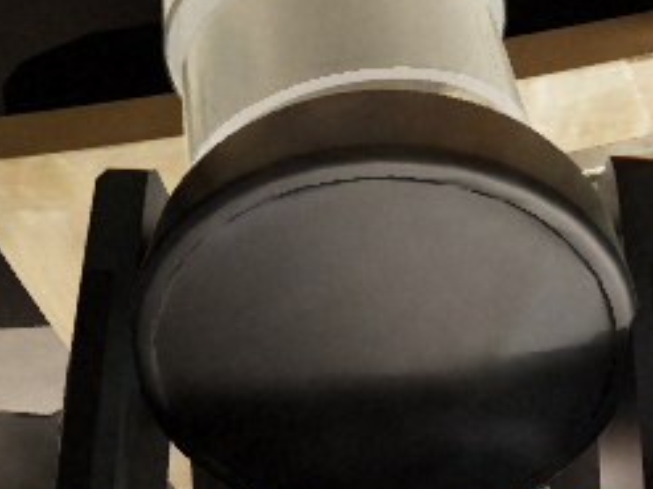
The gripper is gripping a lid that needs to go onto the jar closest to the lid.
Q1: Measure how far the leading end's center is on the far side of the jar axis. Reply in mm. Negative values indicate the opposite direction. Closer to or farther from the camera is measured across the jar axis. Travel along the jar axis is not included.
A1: -0.5
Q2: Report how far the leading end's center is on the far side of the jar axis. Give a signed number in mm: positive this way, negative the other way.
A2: -0.5
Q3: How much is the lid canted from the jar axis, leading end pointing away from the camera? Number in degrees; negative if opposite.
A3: 27
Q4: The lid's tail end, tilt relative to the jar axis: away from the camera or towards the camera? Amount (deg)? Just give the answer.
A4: Towards, 27°
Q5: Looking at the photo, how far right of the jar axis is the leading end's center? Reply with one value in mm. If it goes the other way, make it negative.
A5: -0.2
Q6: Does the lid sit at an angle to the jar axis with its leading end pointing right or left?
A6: Right
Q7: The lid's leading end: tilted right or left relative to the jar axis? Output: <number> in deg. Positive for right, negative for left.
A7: 7
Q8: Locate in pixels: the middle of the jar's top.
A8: (363, 180)
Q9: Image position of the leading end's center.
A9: (383, 299)
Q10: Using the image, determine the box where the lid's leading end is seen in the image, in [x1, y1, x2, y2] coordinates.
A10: [149, 87, 618, 457]
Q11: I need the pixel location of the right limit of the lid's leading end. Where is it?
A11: (619, 264)
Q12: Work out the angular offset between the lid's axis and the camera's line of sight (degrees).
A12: 38°
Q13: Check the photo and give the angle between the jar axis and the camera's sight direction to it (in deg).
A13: 57°
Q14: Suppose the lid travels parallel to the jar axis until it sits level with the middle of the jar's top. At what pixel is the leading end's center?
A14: (361, 177)
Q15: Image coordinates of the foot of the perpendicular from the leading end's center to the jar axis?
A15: (385, 301)
